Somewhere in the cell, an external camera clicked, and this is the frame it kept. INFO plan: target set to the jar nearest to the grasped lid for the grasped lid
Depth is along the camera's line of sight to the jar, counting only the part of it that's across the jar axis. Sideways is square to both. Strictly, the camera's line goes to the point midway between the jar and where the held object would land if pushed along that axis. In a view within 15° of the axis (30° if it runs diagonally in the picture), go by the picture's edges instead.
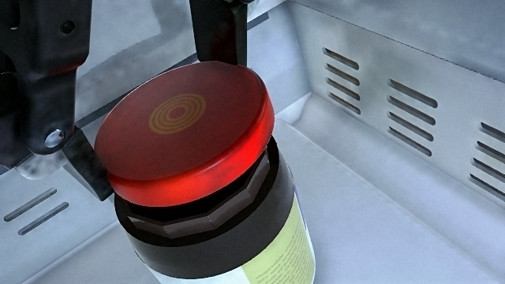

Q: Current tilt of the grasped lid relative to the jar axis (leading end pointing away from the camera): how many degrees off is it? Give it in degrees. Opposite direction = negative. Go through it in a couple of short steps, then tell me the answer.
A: If it were straight, the grasped lid would be seen about 52° from end-on
It's seen about 53° from end-on
Its tail end leans 53 - 52 = 1° away from the camera, so its leading end points towards the camera
Answer: -1
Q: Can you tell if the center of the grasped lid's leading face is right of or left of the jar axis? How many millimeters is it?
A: Right, 3.9 mm
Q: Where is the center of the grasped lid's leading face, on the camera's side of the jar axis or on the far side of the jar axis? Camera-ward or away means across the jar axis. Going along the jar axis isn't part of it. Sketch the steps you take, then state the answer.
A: Leading end at (189, 135), jar at (187, 156)
Gap along the axis ≈ 4.5 mm
Pushed straight on, it lands at (193, 144)
Its miss has a component of 9.1 px away from the camera
Scale that way ≈ 1.76 px/mm
Offset = 9.1 / 1.76 = 5.2 mm
Answer: Far side
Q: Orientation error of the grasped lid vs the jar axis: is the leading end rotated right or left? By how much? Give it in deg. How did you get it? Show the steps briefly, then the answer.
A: Leading end at (189, 135)
10 mm back along its center line: (178, 114)
If it were straight, that would be at (179, 114)
The difference has a component of 0.6 px left
At about 2.91 px/mm, that's 0.6 / 2.91 = 0.2 mm
Its tail end leans asin(0.2 / 10) = 1° that way, so its leading end points right
Answer: Right, 1°
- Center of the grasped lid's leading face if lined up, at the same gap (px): (183, 148)
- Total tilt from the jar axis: 2°
